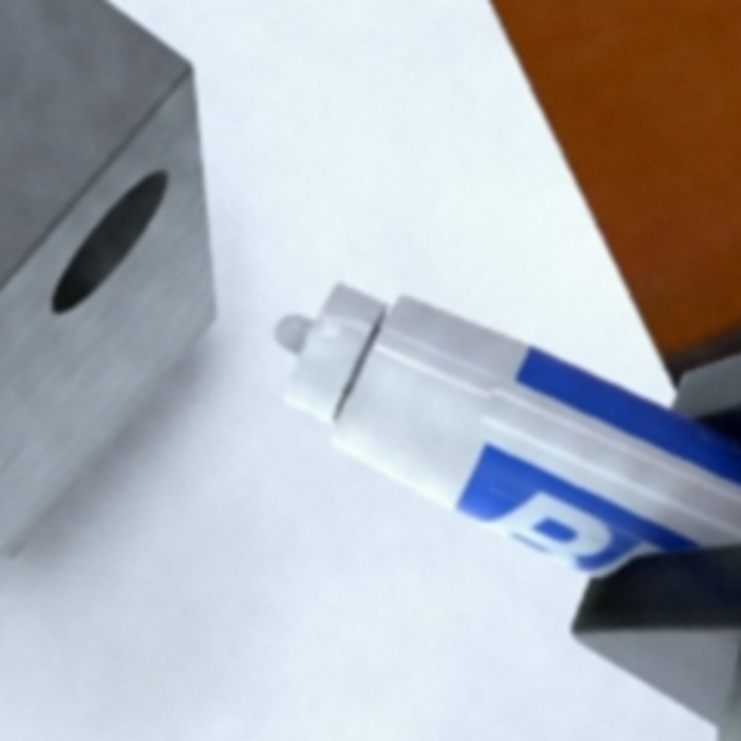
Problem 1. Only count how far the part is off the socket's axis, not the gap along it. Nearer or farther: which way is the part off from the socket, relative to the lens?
Nearer
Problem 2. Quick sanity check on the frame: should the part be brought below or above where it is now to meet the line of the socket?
Below
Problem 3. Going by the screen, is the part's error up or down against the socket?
The error is up on the screen.
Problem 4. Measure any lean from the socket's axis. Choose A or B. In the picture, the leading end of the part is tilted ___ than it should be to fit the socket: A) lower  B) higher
A
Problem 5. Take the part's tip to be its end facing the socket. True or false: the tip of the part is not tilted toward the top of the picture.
True
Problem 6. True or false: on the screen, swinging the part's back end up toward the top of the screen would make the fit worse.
True
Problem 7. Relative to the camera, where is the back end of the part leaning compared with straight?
Away from the camera
